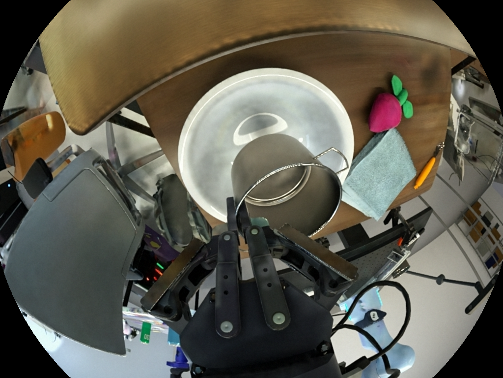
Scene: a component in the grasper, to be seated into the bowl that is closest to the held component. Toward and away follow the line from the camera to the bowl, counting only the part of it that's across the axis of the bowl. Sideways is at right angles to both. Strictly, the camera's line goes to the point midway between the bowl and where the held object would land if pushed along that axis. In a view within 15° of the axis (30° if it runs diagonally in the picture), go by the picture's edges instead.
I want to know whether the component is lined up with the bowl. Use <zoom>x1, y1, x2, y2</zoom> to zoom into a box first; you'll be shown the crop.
<zoom>120, 10, 380, 270</zoom>
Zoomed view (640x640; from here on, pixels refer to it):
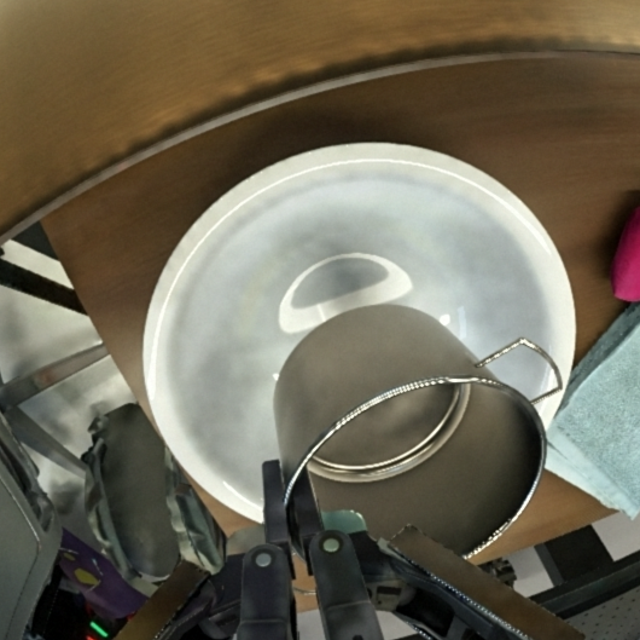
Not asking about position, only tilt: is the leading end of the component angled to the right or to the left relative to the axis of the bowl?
Left
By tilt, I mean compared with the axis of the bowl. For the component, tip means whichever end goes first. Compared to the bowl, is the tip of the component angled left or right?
Left.
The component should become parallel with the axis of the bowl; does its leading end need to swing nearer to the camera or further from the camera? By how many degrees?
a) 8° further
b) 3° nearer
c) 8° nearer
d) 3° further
d
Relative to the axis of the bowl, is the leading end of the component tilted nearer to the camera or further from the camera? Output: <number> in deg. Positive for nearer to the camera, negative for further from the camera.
3
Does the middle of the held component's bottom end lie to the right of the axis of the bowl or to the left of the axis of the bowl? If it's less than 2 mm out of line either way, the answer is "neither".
Left
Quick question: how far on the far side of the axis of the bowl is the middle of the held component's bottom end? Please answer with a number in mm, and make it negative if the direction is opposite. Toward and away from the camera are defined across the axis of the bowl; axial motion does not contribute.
2.5
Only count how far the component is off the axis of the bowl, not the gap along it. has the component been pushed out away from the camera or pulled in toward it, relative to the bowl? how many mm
pushed out away from the camera, 2.5 mm
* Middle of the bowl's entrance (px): [375, 384]
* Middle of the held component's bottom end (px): [373, 397]
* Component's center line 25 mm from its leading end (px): [390, 430]
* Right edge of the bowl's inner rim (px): [562, 321]
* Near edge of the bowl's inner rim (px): [297, 176]
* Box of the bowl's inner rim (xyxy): [161, 162, 562, 528]
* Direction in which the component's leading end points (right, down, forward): [-0.18, -0.60, 0.78]
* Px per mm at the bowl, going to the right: 2.2
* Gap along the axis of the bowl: 6.4 mm
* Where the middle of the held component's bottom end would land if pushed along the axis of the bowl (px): [371, 390]
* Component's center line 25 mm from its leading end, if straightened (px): [384, 430]
